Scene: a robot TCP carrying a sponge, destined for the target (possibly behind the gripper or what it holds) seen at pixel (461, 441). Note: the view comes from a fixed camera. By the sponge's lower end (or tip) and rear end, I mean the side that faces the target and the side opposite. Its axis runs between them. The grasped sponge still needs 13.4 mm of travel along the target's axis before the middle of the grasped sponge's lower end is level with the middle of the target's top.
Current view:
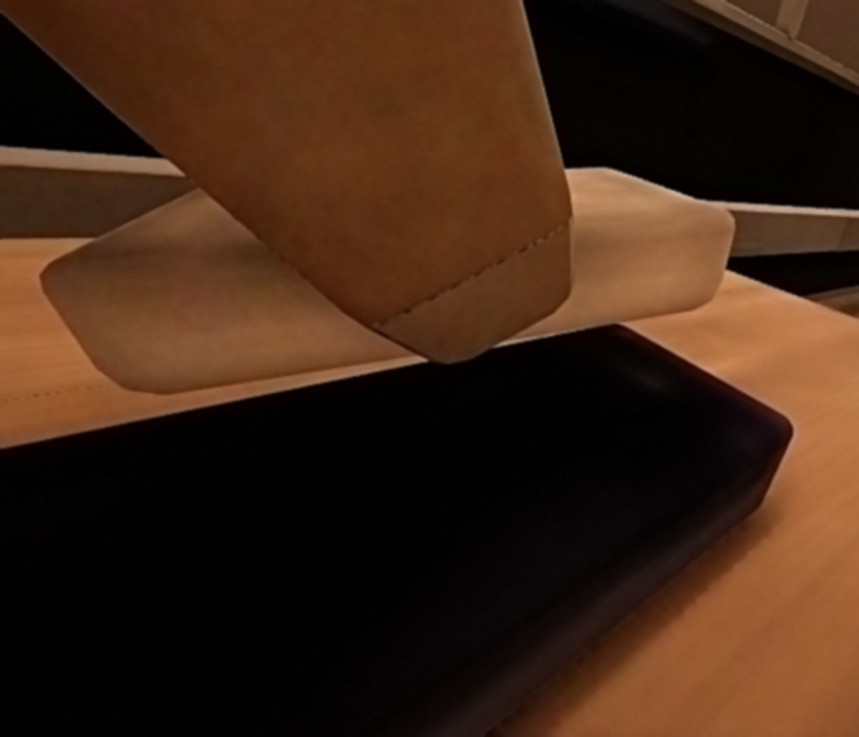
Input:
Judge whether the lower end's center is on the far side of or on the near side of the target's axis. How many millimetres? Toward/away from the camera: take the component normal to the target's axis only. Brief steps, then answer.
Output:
Lower end at [460, 292], target at [461, 441]
Gap along the axis ≈ 13.4 mm
Pushed straight on, it lands at [459, 347]
Its miss has a component of 91.3 px to the far side
Scale that way ≈ 2.6 px/mm
Offset = 91.3 / 2.6 = 35.1 mm
Answer: 35.1 mm to the far side
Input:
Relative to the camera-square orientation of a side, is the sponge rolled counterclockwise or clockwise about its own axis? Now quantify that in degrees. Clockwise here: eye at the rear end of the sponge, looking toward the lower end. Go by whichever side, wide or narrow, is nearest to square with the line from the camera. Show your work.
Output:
Across its lower end, its midline runs from [215, 321] to [643, 270]
Square to the camera, that would run from [221, 314] to [648, 275]
So it's rolled about 4° counterclockwise
Answer: 4 degrees counterclockwise
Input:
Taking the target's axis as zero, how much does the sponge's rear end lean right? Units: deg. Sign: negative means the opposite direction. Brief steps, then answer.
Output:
Lower end at [460, 292]
10 mm back along its center line: [453, 247]
If it were straight, that would be at [461, 246]
The difference has a component of 7.2 px left
At about 5.02 px/mm, that's 7.2 / 5.02 = 1.4 mm
Its rear end leans asin(1.4 / 10) = 8° that way, so its lower end points right
Answer: -8
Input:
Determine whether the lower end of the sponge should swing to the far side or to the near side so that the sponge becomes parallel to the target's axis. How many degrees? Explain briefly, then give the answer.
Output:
If it were straight, the sponge would be seen about 70° from end-on
It's seen about 68° from end-on
Its rear end leans 70 - 68 = 2° to the near side, so its lower end points to the far side
Answer: 2 degrees to the near side
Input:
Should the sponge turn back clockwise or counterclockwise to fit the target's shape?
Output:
counterclockwise
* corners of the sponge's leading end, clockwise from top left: [252, 272], [601, 240], [706, 316], [151, 405]
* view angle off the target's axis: 52 degrees
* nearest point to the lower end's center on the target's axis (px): [463, 371]
